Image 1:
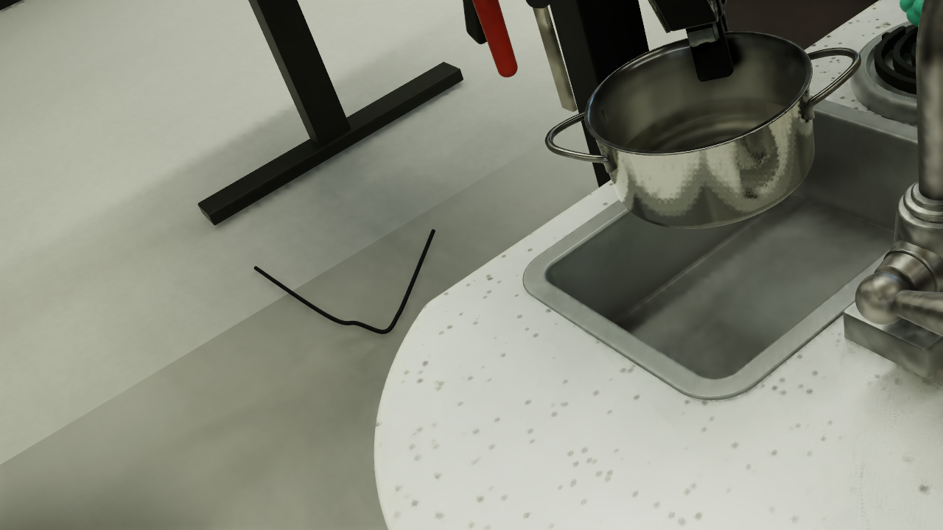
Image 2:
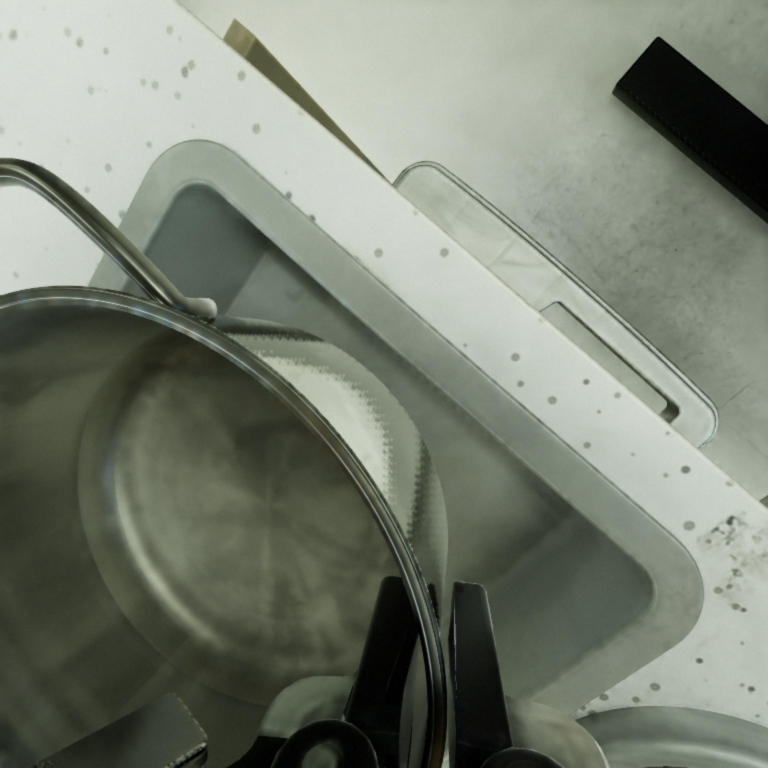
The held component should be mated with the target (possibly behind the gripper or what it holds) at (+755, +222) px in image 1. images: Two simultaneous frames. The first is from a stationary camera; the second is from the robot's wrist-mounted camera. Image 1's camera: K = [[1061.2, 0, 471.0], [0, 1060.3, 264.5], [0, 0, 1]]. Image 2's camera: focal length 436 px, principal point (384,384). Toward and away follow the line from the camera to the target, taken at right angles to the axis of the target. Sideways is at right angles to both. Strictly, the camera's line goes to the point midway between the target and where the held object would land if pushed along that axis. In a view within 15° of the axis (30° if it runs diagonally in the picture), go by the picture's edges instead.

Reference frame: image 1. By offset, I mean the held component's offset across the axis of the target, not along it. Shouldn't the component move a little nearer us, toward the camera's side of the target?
Yes

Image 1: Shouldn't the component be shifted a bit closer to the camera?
Yes

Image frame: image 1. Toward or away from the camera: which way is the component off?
Away from the camera

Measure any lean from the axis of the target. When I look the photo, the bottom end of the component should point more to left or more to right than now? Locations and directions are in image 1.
left

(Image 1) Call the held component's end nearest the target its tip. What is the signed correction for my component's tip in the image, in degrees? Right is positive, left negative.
-1.6°

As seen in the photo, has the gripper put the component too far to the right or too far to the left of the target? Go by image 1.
It has put it too far to the left.

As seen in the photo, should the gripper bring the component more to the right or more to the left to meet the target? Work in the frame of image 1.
It should bring it more to the right.
